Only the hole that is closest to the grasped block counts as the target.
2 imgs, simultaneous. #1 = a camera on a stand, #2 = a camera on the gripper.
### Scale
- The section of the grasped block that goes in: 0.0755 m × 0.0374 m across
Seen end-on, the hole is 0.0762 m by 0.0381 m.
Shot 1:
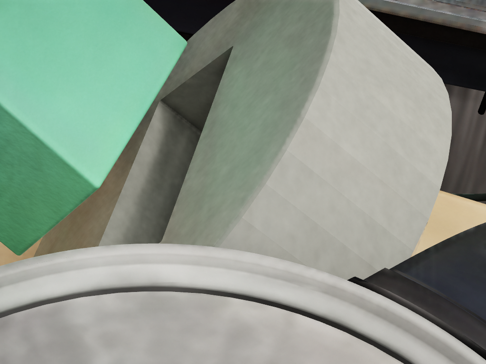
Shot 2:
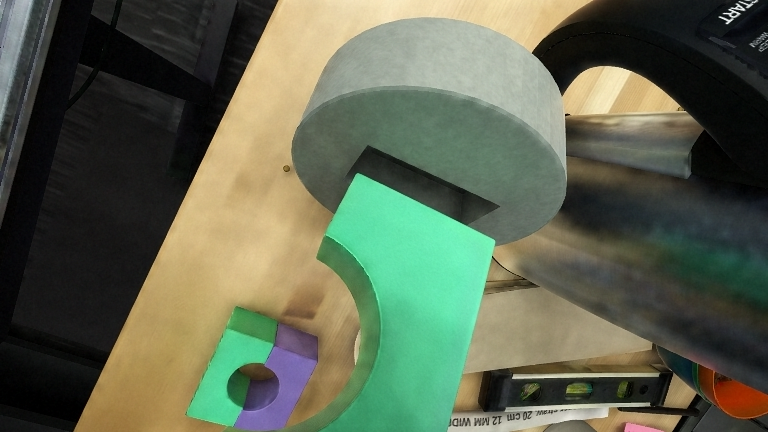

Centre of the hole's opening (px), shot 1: (160, 162)
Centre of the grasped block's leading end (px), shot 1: (110, 144)
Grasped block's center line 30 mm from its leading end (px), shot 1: (27, 71)
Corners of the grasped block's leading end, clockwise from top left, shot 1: (118, 110), (191, 42), (99, 189), (18, 259)
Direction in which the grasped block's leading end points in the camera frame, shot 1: [0.72, 0.65, 0.25]
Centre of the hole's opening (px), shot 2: (419, 193)
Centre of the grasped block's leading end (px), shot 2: (414, 220)
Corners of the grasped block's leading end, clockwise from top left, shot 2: (357, 170), (496, 240), (461, 261), (344, 203)
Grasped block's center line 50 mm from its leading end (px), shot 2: (379, 309)
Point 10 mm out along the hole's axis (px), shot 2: (415, 209)
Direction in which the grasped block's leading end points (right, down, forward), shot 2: [0.36, -0.81, 0.47]
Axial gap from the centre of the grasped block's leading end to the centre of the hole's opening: 14.4 mm
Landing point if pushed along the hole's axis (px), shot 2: (419, 197)
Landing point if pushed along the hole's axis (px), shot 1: (150, 173)

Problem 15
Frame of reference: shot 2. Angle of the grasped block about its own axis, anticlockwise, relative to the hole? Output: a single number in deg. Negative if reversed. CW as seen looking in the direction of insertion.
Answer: 8

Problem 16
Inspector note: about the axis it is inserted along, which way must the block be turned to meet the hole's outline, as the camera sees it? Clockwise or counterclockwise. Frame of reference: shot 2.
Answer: clockwise

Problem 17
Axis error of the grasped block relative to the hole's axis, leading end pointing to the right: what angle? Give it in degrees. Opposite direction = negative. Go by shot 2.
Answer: 9

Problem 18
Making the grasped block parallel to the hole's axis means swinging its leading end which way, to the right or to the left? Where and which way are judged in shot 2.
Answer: Left

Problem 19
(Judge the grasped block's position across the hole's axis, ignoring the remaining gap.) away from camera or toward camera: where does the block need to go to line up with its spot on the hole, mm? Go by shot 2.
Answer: toward camera, 4.4 mm

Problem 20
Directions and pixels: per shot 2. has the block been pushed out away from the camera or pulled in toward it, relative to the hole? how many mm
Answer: pushed out away from the camera, 4.4 mm

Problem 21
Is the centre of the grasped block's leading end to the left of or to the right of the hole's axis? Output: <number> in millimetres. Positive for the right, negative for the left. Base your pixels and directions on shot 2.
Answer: 0.6

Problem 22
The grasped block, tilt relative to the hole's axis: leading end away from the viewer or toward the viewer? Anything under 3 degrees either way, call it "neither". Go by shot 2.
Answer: neither

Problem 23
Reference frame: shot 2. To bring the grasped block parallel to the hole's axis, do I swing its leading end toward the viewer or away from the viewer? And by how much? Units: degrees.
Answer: Toward, 1 degree

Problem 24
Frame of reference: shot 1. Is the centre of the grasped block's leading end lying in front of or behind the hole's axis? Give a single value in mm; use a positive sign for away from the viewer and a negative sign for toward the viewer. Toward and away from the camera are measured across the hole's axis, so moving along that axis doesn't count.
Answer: 1.3

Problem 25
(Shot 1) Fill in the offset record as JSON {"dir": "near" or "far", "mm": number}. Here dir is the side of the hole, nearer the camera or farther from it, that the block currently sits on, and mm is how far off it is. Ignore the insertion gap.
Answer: {"dir": "far", "mm": 1.3}
